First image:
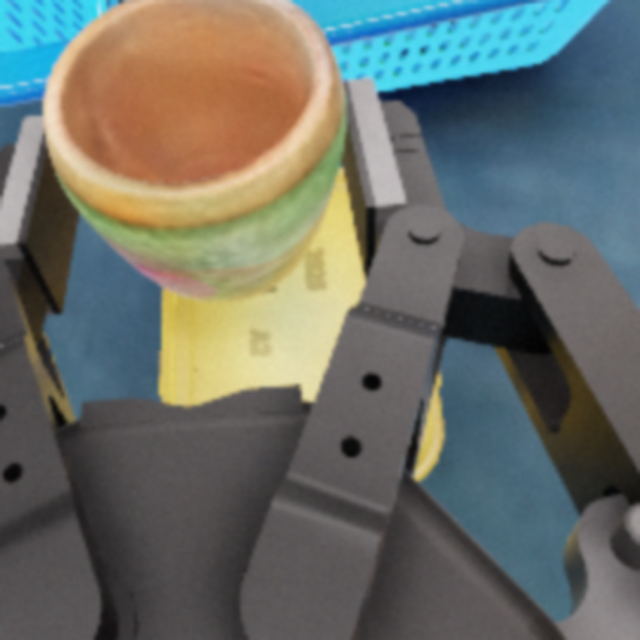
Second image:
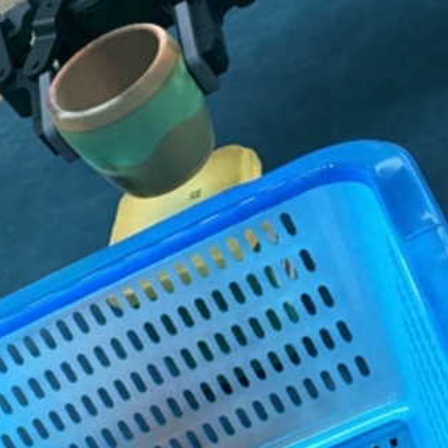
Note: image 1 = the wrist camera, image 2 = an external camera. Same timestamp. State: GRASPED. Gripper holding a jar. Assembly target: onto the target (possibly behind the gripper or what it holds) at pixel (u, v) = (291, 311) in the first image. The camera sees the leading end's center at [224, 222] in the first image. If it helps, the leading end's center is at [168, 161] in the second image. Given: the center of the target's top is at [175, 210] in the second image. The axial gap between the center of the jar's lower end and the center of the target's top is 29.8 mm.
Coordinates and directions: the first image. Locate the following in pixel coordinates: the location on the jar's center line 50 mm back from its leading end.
[188, 85]
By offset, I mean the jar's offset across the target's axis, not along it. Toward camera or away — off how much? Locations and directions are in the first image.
17 mm away from the camera.
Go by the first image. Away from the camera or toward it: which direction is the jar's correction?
Toward the camera.
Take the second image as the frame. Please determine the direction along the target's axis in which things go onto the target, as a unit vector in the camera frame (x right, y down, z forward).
[0.47, 0.76, 0.45]
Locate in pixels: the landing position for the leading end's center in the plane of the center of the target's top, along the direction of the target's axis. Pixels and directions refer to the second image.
[201, 215]
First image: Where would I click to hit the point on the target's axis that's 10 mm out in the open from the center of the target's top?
[289, 300]
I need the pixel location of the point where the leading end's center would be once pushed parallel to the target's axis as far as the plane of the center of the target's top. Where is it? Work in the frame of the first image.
[239, 264]
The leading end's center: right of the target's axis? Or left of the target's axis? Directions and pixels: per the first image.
left
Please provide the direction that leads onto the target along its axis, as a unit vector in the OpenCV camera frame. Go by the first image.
[0.14, 0.45, 0.88]
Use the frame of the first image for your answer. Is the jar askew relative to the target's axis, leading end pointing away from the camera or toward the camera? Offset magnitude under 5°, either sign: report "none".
toward
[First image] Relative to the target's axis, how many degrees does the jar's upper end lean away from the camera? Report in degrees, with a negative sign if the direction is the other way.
8
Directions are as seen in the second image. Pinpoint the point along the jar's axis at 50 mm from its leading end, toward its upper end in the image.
[109, 73]
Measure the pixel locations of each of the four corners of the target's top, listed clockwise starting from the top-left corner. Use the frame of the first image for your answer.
[176, 182], [397, 166], [438, 474], [168, 480]
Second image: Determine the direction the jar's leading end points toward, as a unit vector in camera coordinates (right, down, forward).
[0.48, 0.67, 0.57]
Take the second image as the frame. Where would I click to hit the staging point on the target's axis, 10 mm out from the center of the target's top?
[164, 192]
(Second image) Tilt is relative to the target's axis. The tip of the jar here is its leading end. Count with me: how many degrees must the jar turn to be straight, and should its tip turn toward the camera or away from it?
8 degrees, toward the camera.
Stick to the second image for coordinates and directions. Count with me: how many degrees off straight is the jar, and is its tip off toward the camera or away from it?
8 degrees, away from the camera.
